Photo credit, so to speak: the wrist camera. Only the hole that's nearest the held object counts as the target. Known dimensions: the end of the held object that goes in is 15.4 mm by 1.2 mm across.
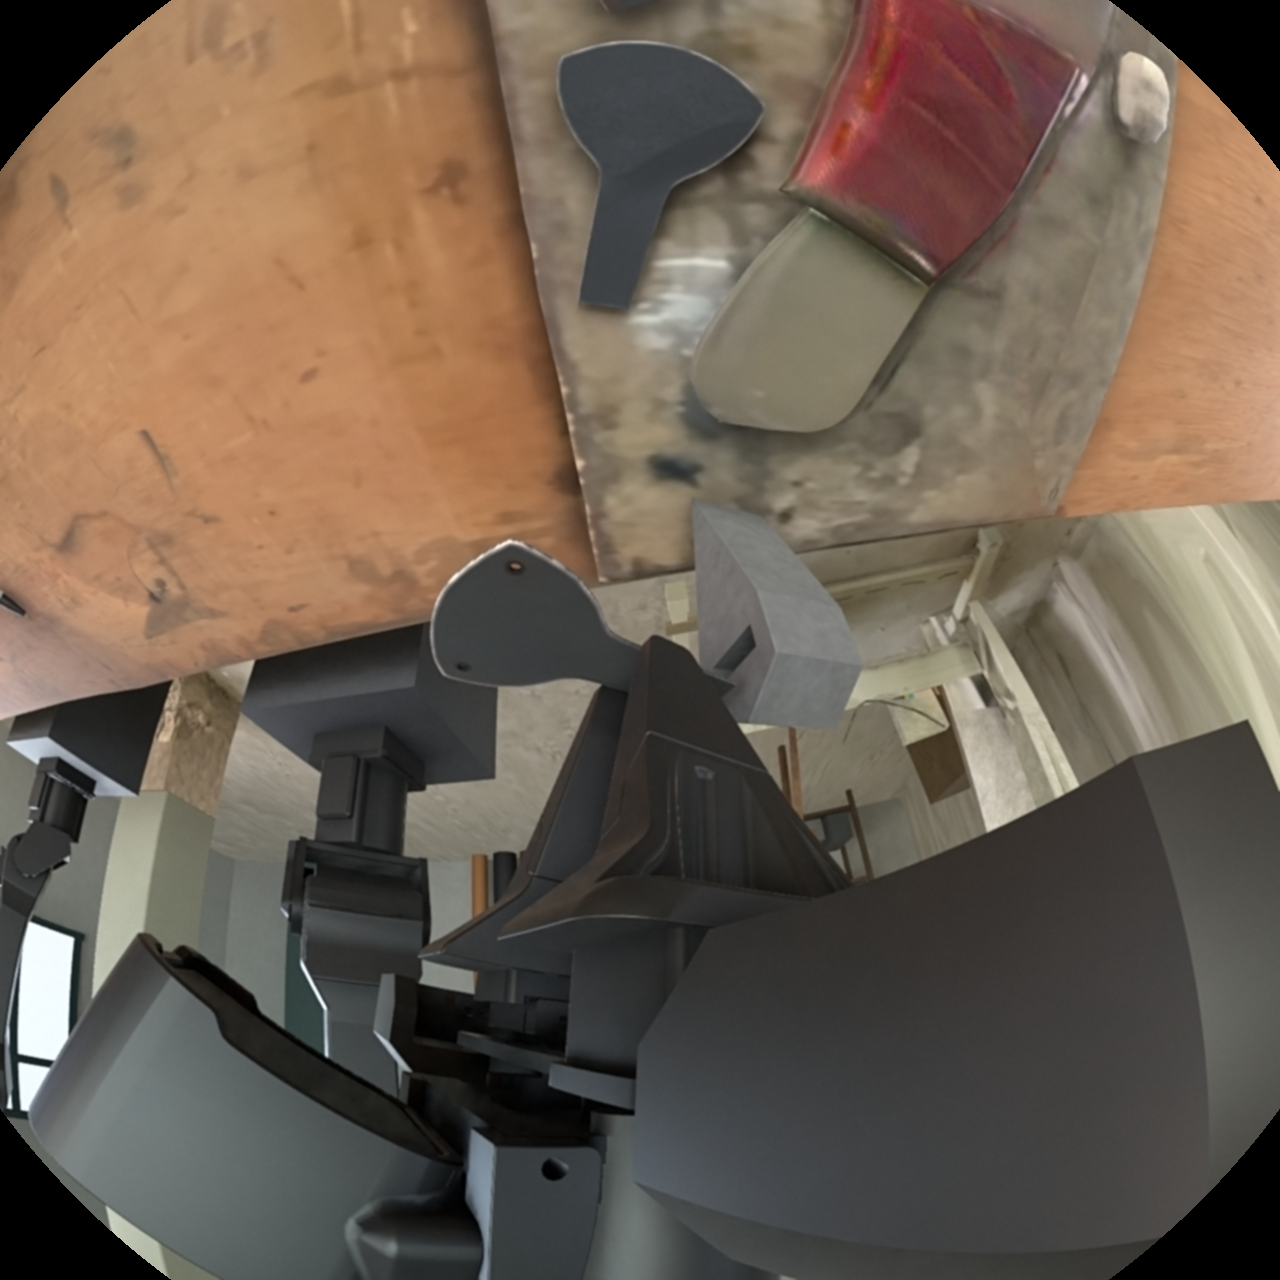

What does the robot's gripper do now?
Tilt the held object's back end 9° toward the bottom of the picture and 4° to the far side, pivoting on its leading end. Shift the held object 10.7 mm toward the top of the picture and 4.5 mm to the far side. Then slide it straight in.
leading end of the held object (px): (720, 697)
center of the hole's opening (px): (733, 657)
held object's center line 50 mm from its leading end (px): (536, 639)
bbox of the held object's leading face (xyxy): [703, 681, 737, 712]
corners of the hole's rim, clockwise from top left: (750, 623), (756, 645), (717, 689), (712, 668)
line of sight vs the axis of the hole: 59°
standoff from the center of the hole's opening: 5.0 mm
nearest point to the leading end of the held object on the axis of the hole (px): (717, 655)
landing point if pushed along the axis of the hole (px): (736, 699)
